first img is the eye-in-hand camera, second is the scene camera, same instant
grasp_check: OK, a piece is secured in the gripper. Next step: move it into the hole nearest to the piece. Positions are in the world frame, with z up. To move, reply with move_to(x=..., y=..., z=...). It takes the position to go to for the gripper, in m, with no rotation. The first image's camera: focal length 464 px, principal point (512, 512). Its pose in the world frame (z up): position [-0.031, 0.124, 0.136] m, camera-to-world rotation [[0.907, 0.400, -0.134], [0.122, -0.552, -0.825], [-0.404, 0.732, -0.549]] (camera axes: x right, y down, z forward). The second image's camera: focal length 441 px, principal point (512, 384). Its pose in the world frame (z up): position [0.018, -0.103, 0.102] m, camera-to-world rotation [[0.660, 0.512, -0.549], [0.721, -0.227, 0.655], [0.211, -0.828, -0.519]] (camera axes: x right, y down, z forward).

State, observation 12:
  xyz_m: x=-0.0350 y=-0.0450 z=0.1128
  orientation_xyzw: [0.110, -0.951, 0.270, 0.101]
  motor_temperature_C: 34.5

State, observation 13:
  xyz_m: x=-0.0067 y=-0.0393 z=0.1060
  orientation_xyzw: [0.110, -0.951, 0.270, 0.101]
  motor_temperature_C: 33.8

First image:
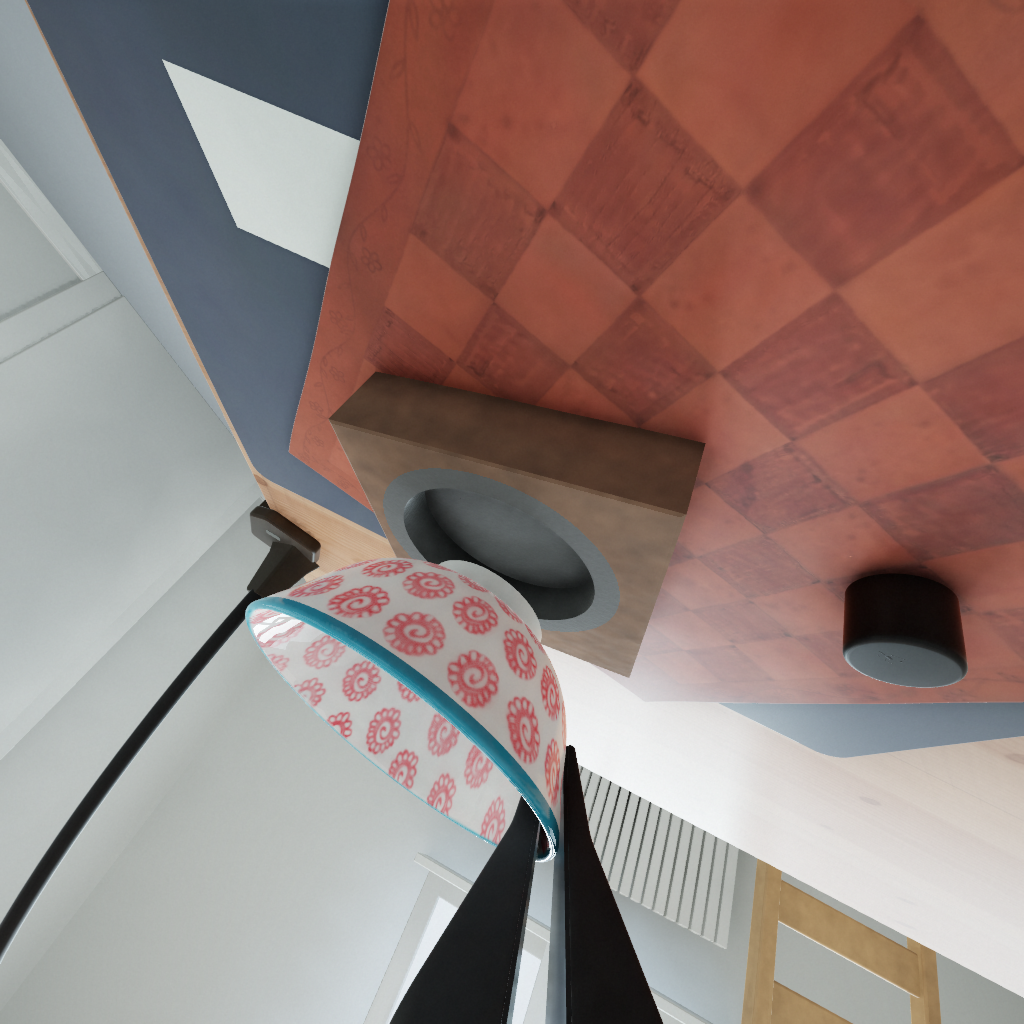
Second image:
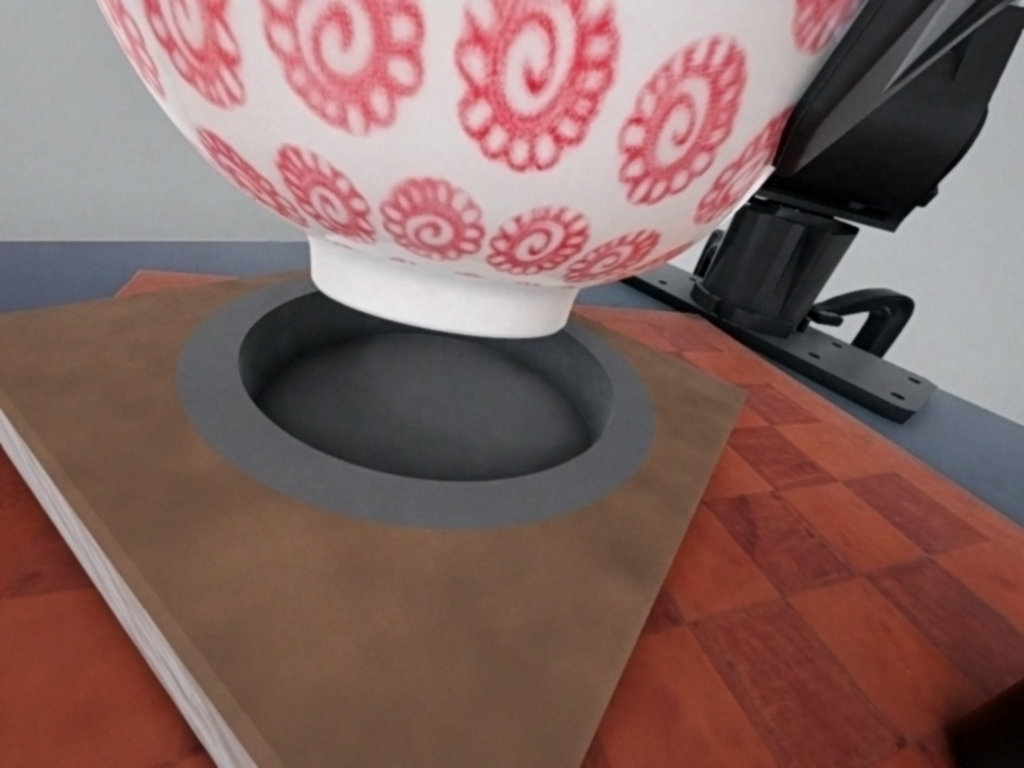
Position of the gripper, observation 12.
x=-0.0350 y=-0.0450 z=0.1128
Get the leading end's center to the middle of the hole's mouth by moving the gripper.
move_to(x=-0.0115, y=-0.0336, z=0.0896)
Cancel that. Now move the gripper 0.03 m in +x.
move_to(x=0.0233, y=-0.0393, z=0.1060)
